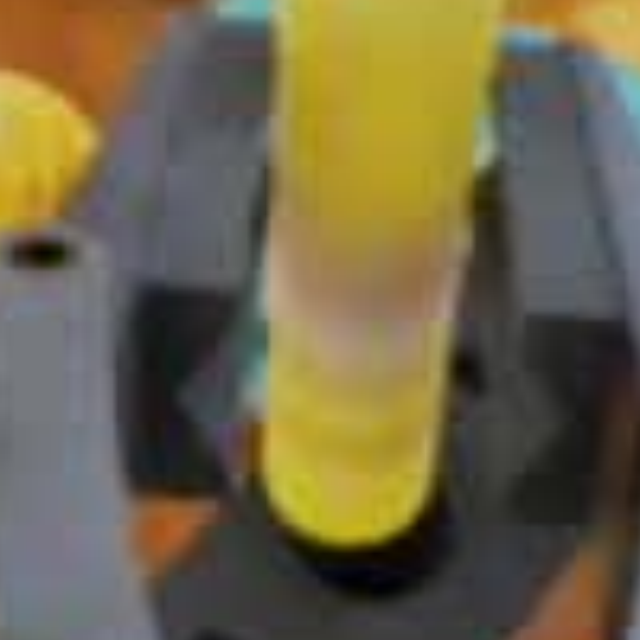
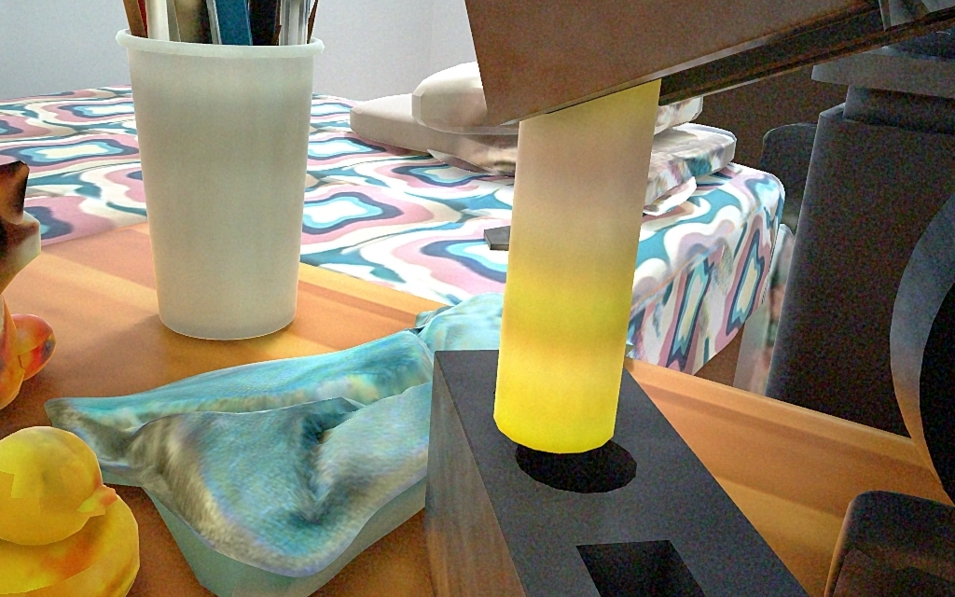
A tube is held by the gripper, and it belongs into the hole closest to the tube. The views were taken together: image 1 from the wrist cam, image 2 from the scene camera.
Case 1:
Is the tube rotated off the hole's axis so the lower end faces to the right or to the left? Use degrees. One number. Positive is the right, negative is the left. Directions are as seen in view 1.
1
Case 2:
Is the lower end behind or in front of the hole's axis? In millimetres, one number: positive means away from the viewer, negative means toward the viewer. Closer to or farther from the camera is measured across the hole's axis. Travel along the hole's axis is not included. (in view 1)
2.6
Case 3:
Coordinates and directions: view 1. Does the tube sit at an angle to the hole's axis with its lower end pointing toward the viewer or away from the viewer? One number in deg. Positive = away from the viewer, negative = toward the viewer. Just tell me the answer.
1
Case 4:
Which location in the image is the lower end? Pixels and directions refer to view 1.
(347, 476)
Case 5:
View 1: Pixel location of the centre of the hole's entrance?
(372, 528)
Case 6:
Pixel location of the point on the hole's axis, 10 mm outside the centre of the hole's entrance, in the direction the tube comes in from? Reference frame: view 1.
(378, 488)
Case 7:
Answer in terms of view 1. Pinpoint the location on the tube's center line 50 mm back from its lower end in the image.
(368, 234)
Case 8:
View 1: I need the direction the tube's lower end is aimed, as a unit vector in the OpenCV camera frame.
[-0.10, 0.66, 0.74]
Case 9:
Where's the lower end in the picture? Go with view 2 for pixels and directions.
(553, 422)
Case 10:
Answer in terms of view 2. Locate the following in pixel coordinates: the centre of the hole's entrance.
(575, 459)
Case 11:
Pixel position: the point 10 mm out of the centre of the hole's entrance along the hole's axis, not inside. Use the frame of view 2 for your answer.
(581, 412)
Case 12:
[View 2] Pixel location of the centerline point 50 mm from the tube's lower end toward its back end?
(583, 154)
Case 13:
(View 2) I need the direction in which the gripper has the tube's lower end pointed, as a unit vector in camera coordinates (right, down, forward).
[-0.07, 0.93, 0.37]
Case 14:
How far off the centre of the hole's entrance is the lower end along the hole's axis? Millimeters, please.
7.9 mm
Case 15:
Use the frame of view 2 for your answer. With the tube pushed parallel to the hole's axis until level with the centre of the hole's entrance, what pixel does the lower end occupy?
(549, 460)
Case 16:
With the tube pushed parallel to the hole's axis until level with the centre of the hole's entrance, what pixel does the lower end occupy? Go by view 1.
(343, 508)
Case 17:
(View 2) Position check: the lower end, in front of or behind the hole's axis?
In front
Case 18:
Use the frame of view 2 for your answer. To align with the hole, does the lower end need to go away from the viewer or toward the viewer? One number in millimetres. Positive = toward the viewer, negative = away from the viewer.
-1.5
